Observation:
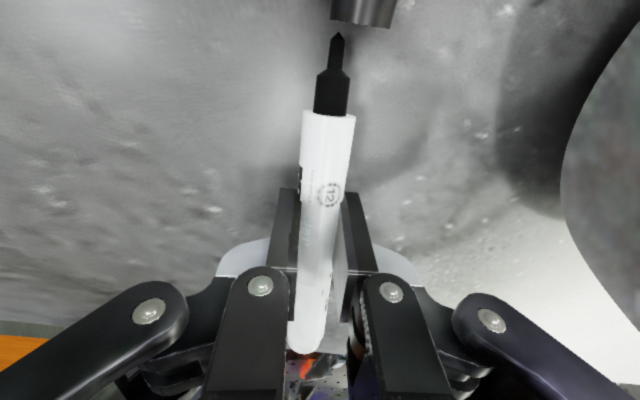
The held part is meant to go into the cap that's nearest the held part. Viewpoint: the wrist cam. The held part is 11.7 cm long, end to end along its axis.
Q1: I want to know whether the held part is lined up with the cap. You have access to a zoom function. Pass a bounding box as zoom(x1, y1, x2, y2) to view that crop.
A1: zoom(260, 0, 410, 150)
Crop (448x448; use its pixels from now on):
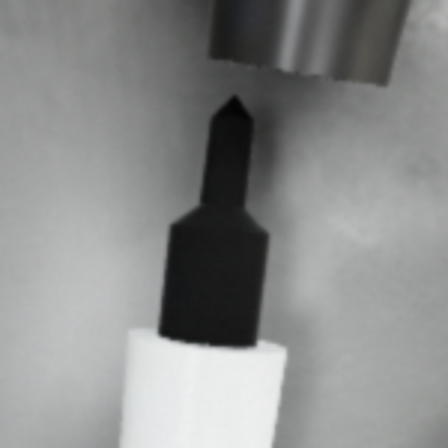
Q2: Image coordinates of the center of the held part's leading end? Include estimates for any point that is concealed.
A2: (235, 93)
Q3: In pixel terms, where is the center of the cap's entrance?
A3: (297, 73)
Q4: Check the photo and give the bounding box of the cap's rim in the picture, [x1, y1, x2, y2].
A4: [237, 63, 357, 82]
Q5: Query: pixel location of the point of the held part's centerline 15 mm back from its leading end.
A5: (214, 275)
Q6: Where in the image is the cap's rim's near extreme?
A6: (299, 72)
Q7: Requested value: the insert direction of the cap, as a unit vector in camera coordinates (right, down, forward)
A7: [0.13, -0.82, -0.55]
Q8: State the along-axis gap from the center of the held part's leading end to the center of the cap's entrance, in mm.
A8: 2.2
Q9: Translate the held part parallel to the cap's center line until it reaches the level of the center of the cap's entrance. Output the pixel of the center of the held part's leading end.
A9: (239, 64)
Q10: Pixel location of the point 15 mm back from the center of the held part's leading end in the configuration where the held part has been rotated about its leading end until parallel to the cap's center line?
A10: (209, 271)
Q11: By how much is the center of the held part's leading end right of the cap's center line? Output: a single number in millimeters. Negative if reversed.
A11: -5.1
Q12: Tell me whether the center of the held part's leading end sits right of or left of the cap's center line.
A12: Left
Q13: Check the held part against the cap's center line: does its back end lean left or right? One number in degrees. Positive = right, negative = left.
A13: 2
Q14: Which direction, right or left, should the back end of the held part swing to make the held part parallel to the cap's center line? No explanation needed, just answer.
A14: Left
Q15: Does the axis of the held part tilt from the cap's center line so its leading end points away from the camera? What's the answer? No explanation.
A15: Yes
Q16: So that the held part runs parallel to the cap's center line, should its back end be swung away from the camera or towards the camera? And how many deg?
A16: 10° away
